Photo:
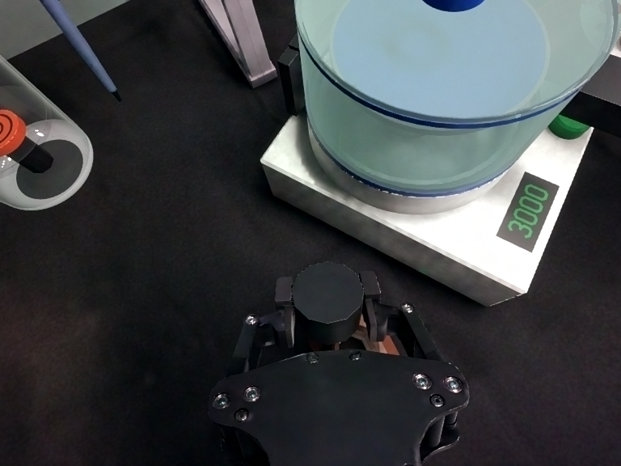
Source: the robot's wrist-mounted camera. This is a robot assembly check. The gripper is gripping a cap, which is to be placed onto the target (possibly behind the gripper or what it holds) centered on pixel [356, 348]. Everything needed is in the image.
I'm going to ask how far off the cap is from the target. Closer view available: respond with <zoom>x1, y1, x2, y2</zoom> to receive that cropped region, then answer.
<zoom>250, 240, 410, 400</zoom>
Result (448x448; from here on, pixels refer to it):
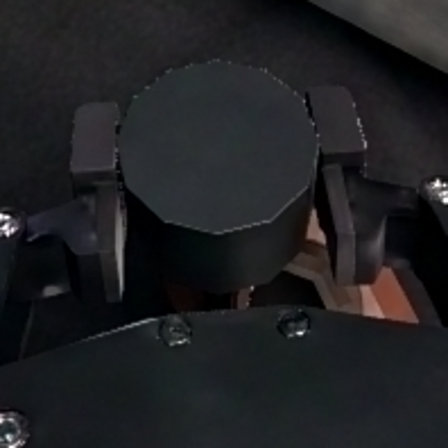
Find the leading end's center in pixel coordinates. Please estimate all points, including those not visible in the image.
(218,206)
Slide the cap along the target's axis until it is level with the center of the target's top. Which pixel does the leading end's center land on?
(220,214)
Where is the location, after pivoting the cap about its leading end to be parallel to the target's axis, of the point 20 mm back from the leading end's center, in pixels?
(216,191)
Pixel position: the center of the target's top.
(299,304)
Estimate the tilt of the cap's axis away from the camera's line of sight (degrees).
30°
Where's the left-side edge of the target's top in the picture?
(234,305)
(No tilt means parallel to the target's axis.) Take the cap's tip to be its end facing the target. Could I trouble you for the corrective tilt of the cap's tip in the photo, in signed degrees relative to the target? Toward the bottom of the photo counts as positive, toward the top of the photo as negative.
-23°
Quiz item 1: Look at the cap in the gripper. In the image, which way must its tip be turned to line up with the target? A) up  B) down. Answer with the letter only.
A
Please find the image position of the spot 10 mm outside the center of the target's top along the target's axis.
(302,302)
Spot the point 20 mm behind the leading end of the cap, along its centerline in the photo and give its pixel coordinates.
(216,147)
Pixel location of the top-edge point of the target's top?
(296,237)
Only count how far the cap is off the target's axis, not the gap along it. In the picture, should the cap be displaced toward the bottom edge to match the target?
Yes
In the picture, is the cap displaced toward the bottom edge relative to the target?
No
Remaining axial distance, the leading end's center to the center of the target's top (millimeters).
Can't tell exactly when looking along the axis: roughly 4 to 26 mm. A look from the side would help.
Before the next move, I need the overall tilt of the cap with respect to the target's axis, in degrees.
23°
